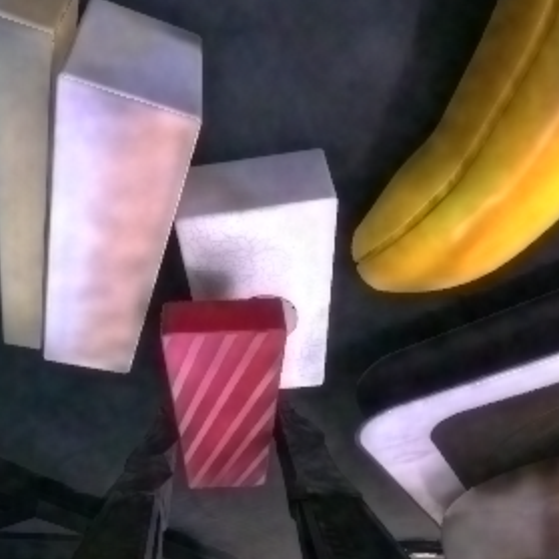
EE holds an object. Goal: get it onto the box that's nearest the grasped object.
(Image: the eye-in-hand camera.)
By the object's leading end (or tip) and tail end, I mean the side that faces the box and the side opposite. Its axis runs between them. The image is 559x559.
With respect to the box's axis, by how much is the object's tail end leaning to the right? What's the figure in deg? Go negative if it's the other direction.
1
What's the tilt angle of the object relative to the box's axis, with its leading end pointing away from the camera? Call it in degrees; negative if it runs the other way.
-1
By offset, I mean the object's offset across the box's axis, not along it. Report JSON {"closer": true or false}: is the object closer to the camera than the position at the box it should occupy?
{"closer": false}
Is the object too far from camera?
Yes
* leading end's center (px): [224, 399]
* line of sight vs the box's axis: 47 deg
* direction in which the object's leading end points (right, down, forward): [-0.03, -0.81, 0.58]
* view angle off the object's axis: 57 deg
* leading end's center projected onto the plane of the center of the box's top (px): [222, 349]
